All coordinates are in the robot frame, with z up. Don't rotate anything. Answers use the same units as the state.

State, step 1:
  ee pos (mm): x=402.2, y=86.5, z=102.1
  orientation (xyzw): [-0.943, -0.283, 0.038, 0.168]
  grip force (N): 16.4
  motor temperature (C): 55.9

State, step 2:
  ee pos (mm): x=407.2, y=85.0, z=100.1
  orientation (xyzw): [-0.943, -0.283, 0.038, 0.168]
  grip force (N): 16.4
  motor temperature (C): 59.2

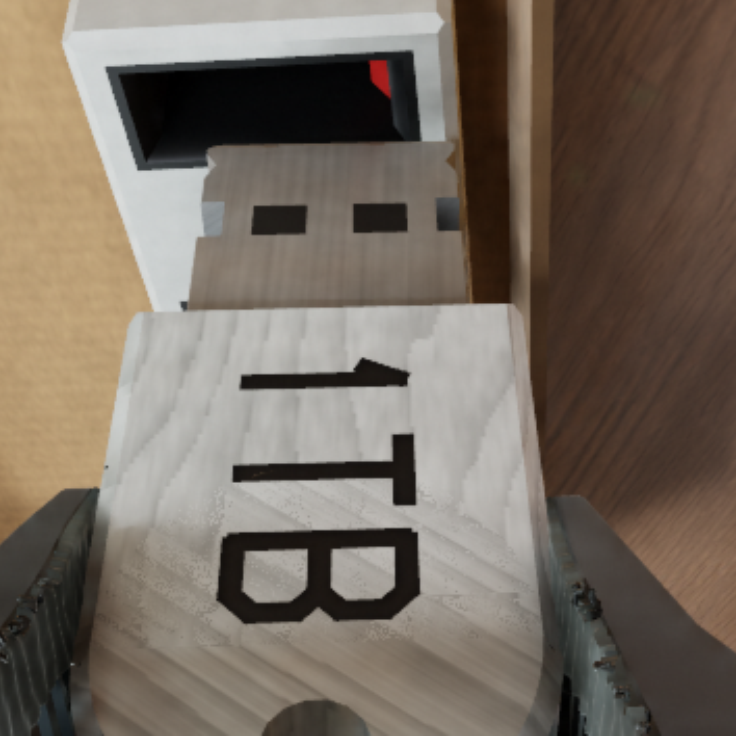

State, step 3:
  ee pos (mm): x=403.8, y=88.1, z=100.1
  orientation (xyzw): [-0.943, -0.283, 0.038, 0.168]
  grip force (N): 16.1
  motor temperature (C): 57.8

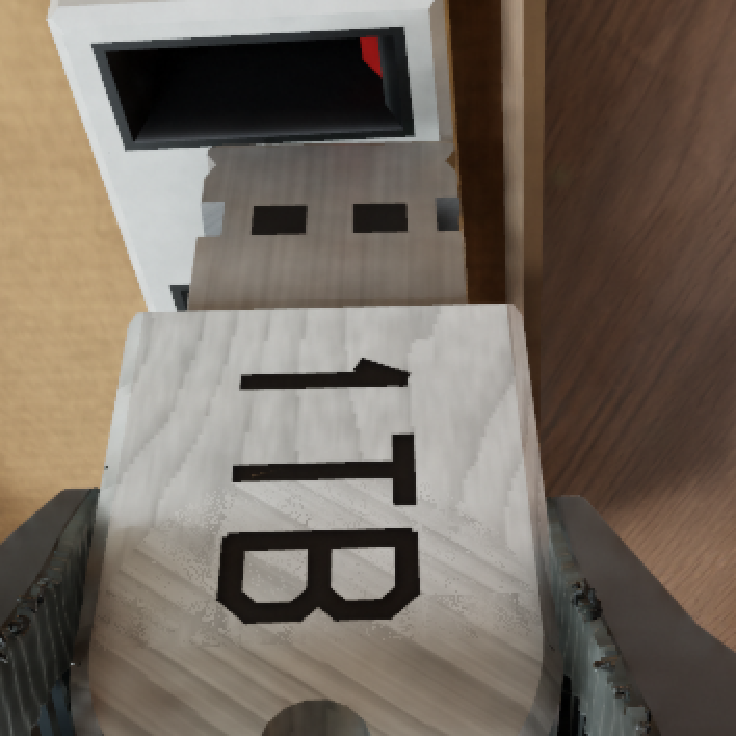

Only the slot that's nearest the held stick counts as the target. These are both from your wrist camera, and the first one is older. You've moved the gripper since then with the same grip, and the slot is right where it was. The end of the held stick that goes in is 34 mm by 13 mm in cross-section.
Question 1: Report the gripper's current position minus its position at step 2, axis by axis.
x=-3.4, y=3.1, z=0.0

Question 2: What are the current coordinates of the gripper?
x=403.8, y=88.1, z=100.1

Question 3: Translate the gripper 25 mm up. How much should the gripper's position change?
x=0.0, y=0.0, z=25.0

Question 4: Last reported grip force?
16.1 N
